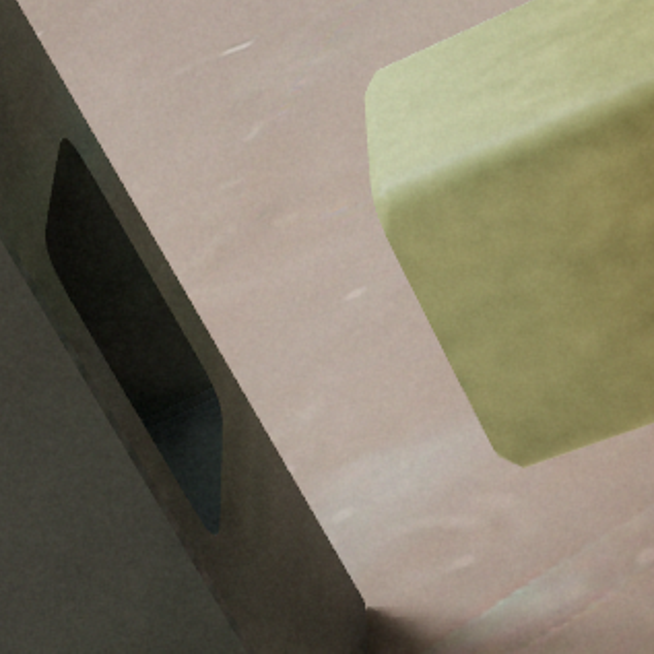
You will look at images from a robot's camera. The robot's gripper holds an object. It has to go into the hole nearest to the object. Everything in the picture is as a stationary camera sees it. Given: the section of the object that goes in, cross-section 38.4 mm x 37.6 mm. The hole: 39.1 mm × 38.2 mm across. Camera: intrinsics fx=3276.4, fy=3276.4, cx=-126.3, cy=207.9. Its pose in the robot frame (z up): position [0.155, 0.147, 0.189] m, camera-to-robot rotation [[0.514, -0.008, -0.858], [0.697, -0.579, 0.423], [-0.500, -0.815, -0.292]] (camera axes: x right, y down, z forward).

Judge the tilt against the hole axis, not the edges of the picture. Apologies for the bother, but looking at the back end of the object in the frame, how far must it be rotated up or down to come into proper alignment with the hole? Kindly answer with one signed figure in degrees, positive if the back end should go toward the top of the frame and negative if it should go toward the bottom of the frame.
+3°

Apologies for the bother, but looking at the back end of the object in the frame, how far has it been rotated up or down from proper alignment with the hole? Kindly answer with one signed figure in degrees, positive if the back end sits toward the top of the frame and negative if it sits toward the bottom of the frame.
-3°

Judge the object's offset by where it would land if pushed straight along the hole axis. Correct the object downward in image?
No

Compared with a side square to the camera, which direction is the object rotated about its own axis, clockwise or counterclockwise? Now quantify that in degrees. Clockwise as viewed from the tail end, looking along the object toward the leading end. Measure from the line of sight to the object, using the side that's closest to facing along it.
26° counterclockwise

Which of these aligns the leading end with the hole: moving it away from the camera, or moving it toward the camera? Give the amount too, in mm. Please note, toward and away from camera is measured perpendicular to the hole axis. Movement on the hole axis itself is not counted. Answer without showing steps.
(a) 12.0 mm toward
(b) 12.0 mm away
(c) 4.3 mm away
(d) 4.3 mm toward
a

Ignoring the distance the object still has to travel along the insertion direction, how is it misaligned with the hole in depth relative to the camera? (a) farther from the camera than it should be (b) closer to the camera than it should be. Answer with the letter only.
a

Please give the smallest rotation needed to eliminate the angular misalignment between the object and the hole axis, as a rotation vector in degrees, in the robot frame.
[2, -2, 2]

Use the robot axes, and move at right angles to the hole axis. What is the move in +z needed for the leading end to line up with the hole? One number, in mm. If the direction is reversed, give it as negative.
11.8

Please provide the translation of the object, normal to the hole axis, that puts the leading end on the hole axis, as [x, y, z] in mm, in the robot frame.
[5.9, -5.5, 11.8]

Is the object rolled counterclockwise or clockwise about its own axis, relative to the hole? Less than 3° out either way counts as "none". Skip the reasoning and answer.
counterclockwise

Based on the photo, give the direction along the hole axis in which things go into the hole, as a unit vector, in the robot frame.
[-0.68, -0.73, 0.00]

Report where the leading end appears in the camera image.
(428, 273)

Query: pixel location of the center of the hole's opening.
(138, 331)

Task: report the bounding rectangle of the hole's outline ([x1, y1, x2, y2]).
[41, 123, 223, 553]

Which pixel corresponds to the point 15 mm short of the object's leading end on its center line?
(555, 222)

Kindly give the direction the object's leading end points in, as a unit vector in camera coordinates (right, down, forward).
[-0.88, 0.38, 0.29]

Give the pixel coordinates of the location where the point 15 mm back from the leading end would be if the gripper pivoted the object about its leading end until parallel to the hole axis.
(552, 215)

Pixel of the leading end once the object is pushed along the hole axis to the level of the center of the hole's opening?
(189, 385)
